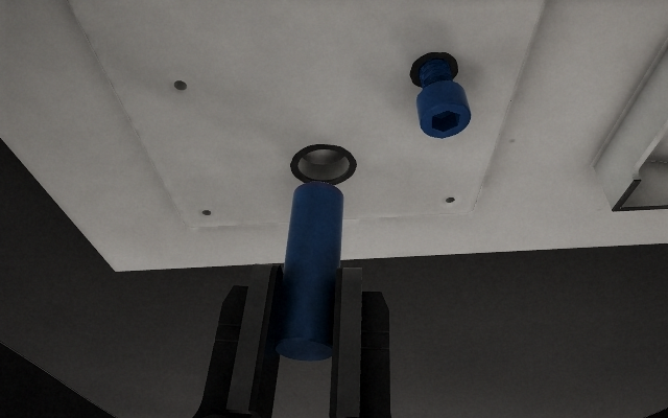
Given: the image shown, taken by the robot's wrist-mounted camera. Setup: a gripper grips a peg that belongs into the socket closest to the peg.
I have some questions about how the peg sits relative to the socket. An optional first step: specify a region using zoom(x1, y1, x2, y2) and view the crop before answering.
zoom(190, 70, 520, 400)
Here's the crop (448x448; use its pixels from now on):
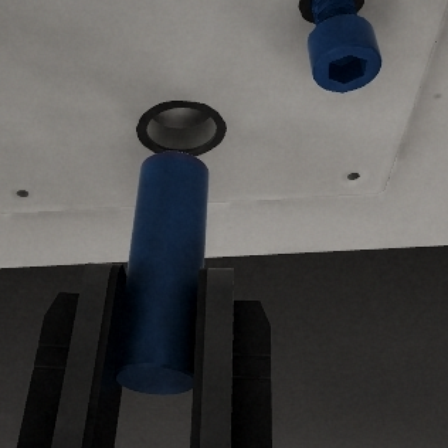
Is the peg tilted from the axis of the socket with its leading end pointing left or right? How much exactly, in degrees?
5 degrees right
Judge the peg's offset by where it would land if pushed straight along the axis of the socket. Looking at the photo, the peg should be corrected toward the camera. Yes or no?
No
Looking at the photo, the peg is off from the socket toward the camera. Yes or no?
Yes
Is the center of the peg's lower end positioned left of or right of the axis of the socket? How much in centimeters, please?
0.19 cm left
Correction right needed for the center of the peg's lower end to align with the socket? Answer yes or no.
yes
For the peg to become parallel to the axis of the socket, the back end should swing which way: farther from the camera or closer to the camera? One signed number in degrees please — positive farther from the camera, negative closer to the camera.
1
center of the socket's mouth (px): (181, 131)
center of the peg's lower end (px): (174, 171)
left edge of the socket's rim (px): (146, 132)
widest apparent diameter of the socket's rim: 70 px
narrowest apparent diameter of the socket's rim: 44 px
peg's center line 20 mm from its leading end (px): (168, 245)
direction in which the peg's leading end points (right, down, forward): [0.06, -0.81, 0.58]
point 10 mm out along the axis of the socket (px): (182, 163)
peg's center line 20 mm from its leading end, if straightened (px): (176, 246)
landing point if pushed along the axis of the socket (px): (173, 126)
